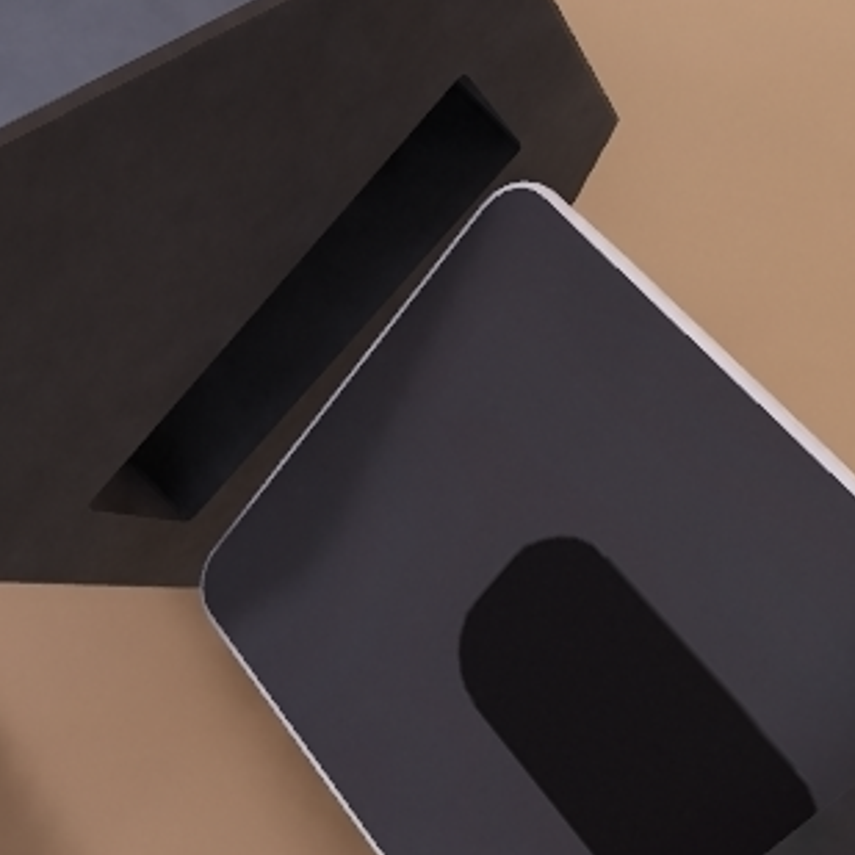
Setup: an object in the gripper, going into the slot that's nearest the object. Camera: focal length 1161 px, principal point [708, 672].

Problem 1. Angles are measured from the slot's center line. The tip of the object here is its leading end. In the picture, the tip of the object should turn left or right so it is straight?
left
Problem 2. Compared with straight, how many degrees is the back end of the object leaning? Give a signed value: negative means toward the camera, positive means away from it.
-15°
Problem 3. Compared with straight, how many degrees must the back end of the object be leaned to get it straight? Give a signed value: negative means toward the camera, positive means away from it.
+15°
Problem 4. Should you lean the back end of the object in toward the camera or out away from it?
away
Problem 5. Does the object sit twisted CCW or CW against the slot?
It sits twisted 5° CCW.
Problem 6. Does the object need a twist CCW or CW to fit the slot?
It needs a 5° twist CW.
